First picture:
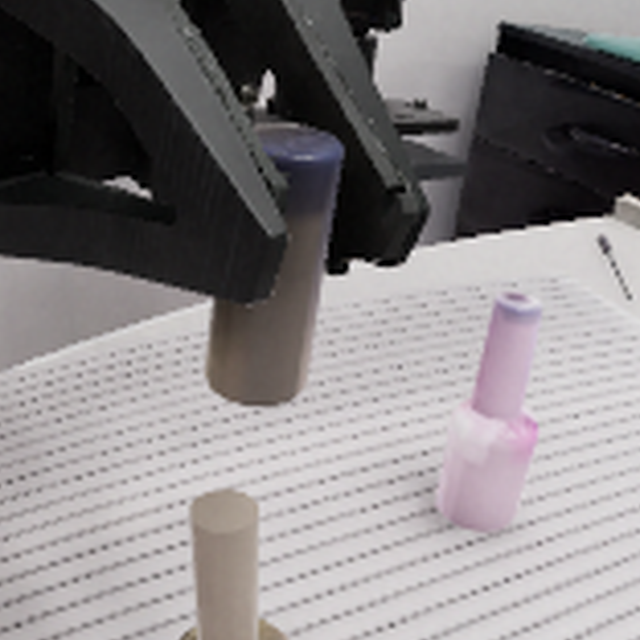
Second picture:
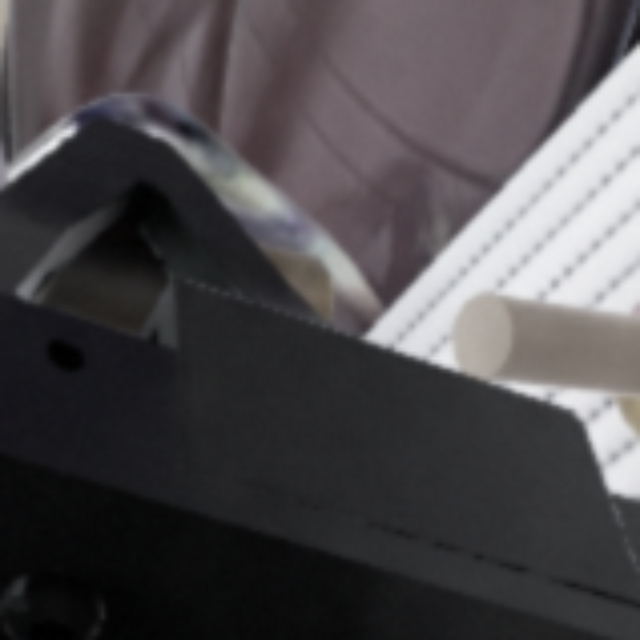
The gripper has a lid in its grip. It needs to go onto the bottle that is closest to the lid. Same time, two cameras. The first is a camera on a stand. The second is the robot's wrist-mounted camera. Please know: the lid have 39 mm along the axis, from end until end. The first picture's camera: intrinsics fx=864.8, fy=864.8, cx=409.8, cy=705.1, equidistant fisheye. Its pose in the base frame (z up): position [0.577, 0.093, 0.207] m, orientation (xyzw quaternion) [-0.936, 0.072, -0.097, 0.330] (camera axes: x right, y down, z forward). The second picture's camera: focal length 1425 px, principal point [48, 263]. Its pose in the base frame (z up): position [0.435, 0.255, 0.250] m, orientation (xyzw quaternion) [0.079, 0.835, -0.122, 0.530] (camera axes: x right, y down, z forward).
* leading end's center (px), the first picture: [256, 379]
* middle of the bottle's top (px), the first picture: [224, 510]
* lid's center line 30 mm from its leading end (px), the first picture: [281, 197]
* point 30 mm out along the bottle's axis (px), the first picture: [224, 351]
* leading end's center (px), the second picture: [304, 314]
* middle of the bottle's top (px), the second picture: [481, 335]
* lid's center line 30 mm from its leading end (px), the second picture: [97, 268]
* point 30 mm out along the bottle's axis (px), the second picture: [298, 312]
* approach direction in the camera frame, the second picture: [0.90, 0.12, 0.41]
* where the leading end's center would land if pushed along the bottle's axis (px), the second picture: [457, 334]
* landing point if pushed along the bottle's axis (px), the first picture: [252, 513]

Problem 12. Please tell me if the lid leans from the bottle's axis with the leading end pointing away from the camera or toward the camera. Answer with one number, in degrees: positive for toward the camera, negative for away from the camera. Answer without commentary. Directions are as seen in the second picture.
5.1

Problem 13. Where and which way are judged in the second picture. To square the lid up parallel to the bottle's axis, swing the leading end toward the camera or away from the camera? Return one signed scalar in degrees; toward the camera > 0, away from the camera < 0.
-5.1

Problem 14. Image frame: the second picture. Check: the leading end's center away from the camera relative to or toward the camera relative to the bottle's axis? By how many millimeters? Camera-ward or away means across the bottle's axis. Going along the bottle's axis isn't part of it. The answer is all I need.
away, 4.8 mm

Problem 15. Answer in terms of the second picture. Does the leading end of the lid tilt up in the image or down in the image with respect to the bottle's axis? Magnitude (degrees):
down, 4.8°

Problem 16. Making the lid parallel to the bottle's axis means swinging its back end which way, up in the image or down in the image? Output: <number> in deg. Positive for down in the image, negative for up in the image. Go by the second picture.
4.8

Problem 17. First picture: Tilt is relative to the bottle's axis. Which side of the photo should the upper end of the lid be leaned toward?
The left.

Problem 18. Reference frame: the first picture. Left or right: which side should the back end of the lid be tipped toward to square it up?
Left
